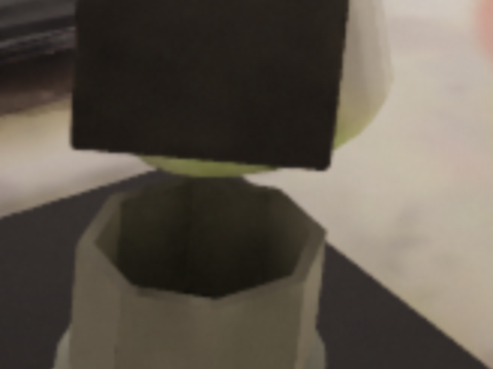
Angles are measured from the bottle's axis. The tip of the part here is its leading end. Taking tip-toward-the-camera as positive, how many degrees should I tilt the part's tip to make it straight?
-2 degrees
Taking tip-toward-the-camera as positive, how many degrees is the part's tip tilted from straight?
2 degrees
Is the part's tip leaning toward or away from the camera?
It's leaning toward the camera.
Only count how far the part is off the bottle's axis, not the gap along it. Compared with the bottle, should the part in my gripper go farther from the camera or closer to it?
It should go closer to the camera.
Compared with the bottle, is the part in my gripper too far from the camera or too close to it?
It's too far from the camera.
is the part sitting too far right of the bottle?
yes
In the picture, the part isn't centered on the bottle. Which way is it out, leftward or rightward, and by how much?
Rightward, 3.6 mm
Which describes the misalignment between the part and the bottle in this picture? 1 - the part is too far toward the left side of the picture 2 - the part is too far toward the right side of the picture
2
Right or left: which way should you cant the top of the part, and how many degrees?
Right, 12 degrees
